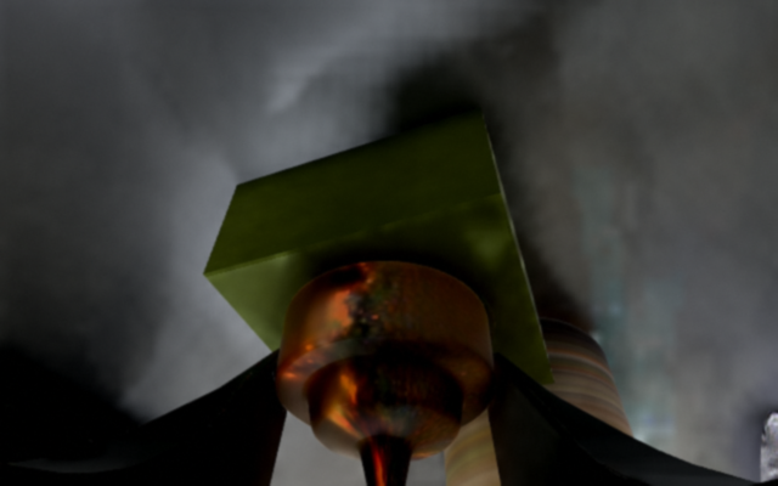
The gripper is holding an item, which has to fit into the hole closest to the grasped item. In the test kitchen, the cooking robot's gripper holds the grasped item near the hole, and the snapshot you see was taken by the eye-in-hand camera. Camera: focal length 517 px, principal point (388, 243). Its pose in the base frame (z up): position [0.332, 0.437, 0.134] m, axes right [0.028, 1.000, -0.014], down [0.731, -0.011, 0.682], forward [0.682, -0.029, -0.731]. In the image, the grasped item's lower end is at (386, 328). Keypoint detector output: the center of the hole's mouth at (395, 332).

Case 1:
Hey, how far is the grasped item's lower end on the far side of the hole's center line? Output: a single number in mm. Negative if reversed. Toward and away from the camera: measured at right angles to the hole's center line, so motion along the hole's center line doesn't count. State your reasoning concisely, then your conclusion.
Leading end at (386, 328), hole at (395, 332)
Gap along the axis ≈ 2.9 mm
Pushed straight in, it lands at (386, 320)
Its miss has a component of 12.6 px to the near side
Scale that way ≈ 2.12 px/mm
Offset = 12.6 / 2.12 = 5.9 mm
Final answer: -5.9
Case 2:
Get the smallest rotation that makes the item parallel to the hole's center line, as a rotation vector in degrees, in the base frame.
[0, -2, 0]
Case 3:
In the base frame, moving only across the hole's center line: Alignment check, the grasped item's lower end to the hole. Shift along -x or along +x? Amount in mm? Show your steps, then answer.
Move right ≈ 2.7 mm, along [0.03, 1.00, 0.00]
Move to the far side ≈ 6.0 mm, along [1.00, -0.03, 0.00]
x: 2.7 × 0.03 + 6.0 × 1.0 = 6.1 mm
Final answer: 6.1 mm +x
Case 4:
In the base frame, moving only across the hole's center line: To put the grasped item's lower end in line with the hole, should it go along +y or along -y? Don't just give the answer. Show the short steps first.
Move right ≈ 2.7 mm, along [0.03, 1.00, 0.00]
Move to the far side ≈ 6.0 mm, along [1.00, -0.03, 0.00]
y: 2.7 × 1.0 + 6.0 × -0.03 = 2.5 mm
Final answer: +y
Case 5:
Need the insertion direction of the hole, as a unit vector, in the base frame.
[0.00, 0.00, -1.00]
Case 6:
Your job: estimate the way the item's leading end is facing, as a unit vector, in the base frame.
[-0.04, 0.00, -1.00]
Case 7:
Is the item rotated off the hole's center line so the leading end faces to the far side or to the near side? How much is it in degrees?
2 degrees to the near side
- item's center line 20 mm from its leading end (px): (385, 392)
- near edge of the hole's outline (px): (397, 263)
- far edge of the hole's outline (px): (394, 386)
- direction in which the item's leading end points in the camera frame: [0.01, -0.71, 0.71]
